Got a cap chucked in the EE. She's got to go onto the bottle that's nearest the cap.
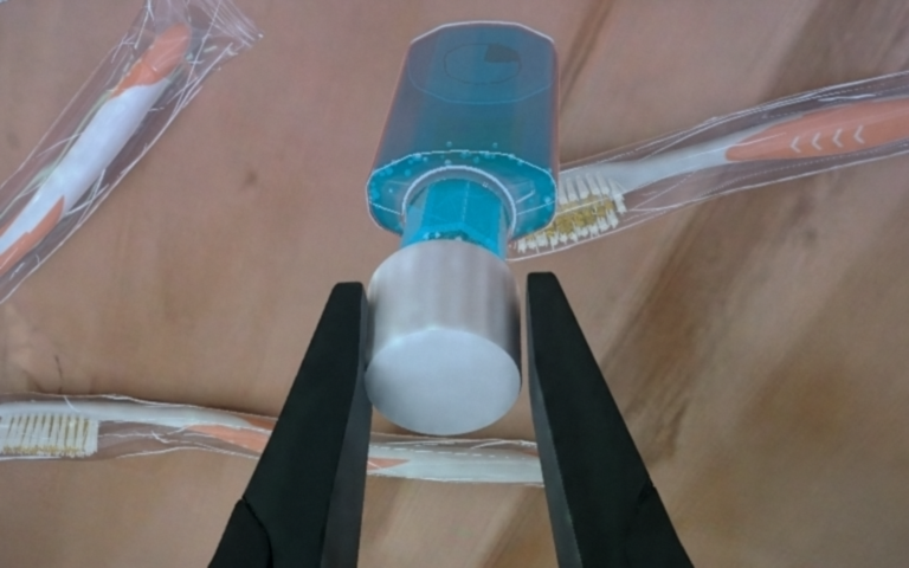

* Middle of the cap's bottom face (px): (444, 296)
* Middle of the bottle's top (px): (451, 267)
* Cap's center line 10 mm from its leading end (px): (443, 343)
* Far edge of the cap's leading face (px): (435, 349)
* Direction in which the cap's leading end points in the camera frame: [0.00, -0.67, 0.74]
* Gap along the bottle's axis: 15 mm
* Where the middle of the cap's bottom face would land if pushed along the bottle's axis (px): (452, 243)

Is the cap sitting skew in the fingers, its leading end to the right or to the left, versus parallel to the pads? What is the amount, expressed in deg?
0 deg

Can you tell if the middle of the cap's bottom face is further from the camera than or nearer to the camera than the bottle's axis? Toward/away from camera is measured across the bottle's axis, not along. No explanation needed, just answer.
Nearer

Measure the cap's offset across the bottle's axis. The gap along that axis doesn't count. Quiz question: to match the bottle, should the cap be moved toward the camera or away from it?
Away from it

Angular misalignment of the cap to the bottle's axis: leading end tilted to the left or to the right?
Left

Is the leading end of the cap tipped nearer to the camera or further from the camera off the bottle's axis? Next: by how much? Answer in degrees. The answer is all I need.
Nearer, 6 deg
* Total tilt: 8 deg
